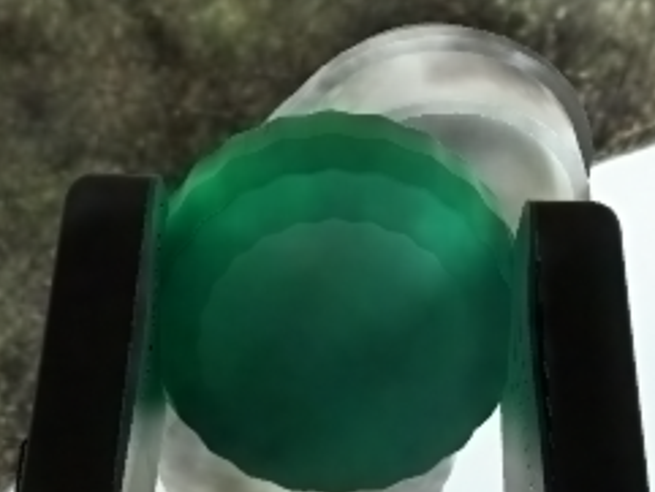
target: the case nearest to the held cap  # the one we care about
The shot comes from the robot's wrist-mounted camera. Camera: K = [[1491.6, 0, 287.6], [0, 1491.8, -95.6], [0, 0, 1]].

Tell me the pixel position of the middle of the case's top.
(441, 220)
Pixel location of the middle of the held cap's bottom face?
(332, 282)
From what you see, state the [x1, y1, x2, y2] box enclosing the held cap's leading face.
[145, 107, 520, 448]
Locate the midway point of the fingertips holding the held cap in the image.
(337, 237)
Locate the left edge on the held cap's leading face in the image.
(147, 300)
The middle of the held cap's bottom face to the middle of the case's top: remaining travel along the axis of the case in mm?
7 mm
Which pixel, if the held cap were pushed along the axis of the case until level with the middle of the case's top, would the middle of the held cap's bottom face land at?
(329, 223)
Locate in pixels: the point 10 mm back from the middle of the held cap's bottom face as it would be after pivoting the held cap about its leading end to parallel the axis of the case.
(337, 373)
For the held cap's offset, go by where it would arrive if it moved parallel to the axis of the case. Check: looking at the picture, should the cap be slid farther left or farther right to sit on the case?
Farther right
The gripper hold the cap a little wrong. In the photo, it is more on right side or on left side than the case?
Left side
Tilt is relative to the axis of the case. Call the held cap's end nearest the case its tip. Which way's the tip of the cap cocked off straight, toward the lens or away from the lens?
Away
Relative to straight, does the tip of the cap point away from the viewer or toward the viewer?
away
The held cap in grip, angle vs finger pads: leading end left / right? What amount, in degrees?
left, 1.5 deg
